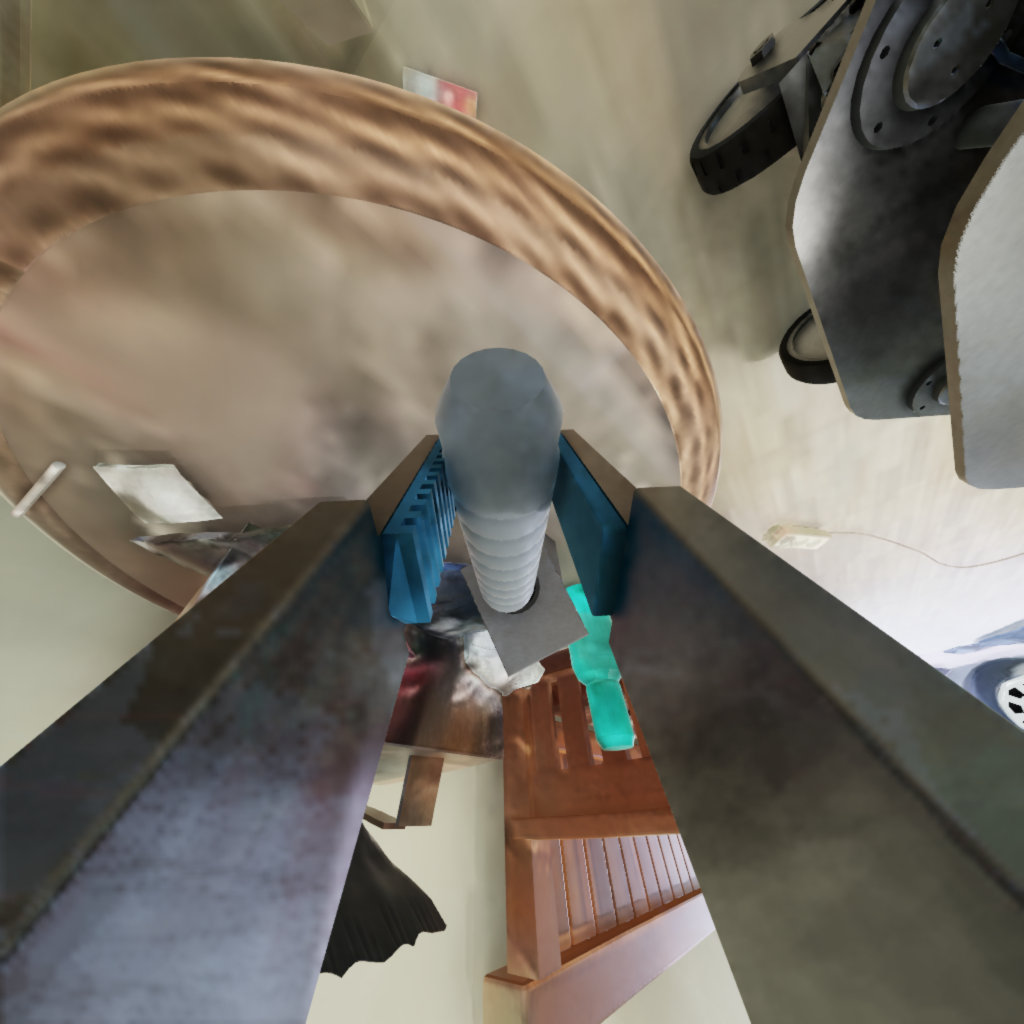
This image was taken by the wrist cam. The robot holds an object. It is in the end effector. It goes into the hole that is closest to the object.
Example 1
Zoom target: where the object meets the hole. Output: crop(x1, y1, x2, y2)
crop(350, 460, 640, 750)
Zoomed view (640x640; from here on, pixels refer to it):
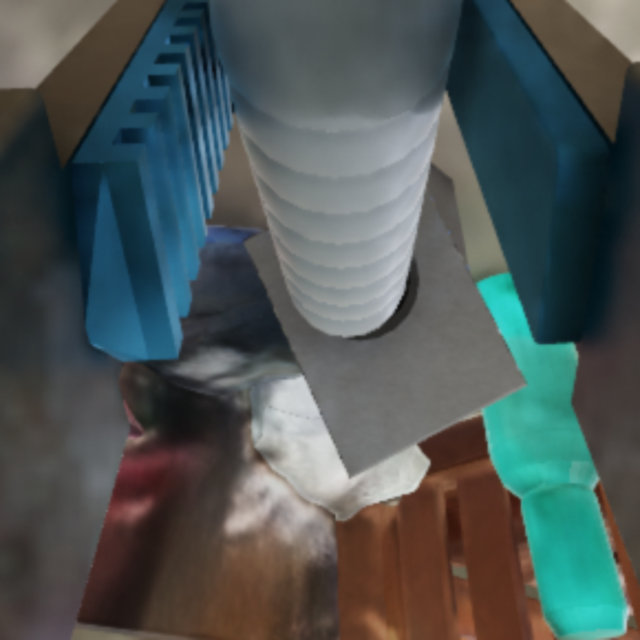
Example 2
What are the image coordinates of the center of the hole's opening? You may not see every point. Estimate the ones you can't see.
(359, 278)
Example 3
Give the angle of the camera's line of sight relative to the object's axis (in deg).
16.7
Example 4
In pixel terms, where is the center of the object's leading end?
(346, 279)
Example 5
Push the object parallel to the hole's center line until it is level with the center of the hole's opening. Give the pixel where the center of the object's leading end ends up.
(347, 279)
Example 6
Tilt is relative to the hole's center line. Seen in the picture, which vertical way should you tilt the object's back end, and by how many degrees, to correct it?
Down, 17.2°
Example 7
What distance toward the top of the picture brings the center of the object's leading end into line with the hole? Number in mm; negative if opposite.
0.1
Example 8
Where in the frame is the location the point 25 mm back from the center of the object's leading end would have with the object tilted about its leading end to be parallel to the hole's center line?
(342, 280)
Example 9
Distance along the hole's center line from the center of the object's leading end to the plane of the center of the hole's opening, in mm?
Unclear when looking along the axis: roughly 0 to 14 mm. A side view would settle it.
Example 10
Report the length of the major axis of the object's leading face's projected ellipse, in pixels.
114
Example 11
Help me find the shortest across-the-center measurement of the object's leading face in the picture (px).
110
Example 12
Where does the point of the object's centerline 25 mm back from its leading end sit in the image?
(344, 241)
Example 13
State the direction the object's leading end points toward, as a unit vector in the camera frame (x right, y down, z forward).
[0.00, 0.50, 0.87]
